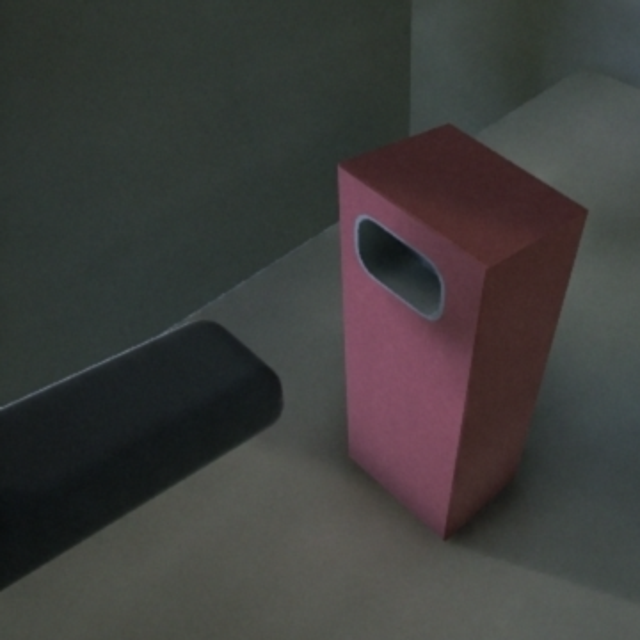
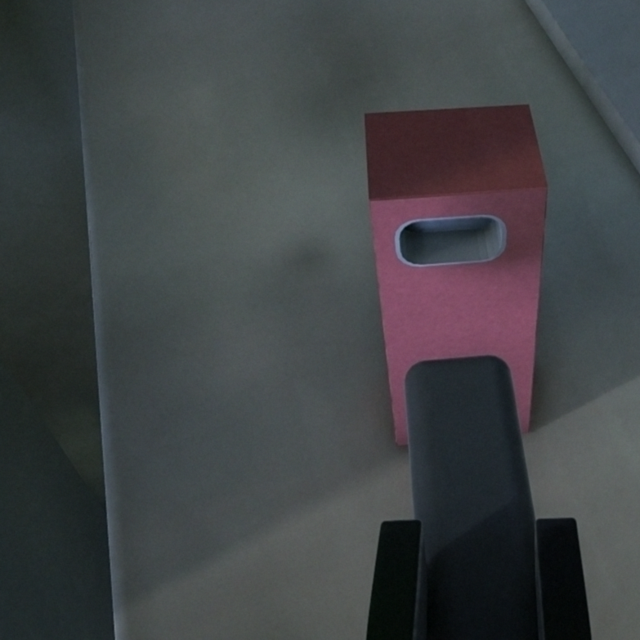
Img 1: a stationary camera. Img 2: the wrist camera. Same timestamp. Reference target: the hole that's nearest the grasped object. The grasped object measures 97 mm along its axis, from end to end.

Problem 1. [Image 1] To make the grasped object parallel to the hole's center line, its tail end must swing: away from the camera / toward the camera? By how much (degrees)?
1° away
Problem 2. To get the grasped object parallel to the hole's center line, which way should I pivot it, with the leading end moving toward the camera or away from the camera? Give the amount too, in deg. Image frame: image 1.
1° toward
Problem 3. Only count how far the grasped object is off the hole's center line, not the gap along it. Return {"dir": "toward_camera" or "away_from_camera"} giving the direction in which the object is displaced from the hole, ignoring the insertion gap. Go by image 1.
{"dir": "away_from_camera"}
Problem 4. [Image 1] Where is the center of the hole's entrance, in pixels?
[398, 268]
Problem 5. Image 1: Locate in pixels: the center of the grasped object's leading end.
[254, 362]
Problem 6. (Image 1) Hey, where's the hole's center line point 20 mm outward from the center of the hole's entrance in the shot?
[318, 309]
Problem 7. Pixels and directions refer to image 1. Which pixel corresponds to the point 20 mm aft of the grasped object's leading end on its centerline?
[146, 419]
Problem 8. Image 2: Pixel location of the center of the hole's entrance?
[451, 241]
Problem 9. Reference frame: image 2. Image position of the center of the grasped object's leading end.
[456, 367]
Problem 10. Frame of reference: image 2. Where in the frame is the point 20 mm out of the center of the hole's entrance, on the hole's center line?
[459, 302]
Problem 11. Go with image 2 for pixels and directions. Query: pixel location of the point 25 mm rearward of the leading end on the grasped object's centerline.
[467, 461]
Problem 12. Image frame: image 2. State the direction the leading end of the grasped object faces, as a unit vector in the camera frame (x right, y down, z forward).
[-0.14, -0.75, 0.65]
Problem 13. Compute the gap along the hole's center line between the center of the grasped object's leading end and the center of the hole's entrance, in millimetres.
33.2
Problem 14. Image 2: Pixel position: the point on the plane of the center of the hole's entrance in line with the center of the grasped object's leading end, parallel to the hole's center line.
[443, 262]
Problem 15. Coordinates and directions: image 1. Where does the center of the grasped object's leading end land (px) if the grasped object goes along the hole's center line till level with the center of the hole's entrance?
[390, 288]
